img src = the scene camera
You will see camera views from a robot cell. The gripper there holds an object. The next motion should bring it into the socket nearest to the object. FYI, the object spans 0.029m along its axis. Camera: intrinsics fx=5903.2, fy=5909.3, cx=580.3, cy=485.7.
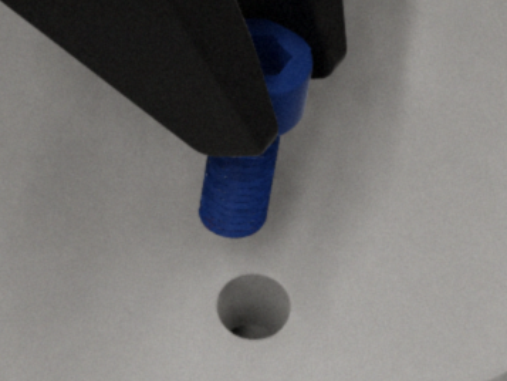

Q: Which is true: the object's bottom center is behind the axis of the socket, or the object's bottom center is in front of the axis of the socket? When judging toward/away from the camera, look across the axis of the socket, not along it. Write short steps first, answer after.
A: Bottom at [232, 215], socket at [253, 306]
Gap along the axis ≈ 9.9 mm
Pushed straight in, it lands at [229, 253]
Its miss has a component of 51.1 px away from the viewer
Scale that way ≈ 7.14 px/mm
Offset = 51.1 / 7.14 = 7.2 mm
Final answer: behind

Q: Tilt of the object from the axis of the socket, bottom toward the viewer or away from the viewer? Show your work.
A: If it were straight, the object would be seen about 28° from end-on
It's seen about 43° from end-on
Its top leans 43 - 28 = 15° away from the viewer, so its bottom points toward the viewer
Final answer: toward

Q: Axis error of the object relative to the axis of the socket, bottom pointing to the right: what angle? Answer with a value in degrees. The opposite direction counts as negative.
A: -4

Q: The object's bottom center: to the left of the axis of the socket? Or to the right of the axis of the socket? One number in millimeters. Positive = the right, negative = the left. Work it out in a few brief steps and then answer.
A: Bottom at [232, 215], socket at [253, 306]
Gap along the axis ≈ 9.9 mm
Pushed straight in, it lands at [229, 253]
Its miss has a component of 27.4 px to the left
Scale that way ≈ 8.04 px/mm
Offset = 27.4 / 8.04 = 3.4 mm
Final answer: -3.4
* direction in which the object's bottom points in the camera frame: [-0.16, 0.64, 0.75]
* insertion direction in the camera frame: [-0.08, 0.43, 0.90]
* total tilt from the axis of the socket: 15 degrees
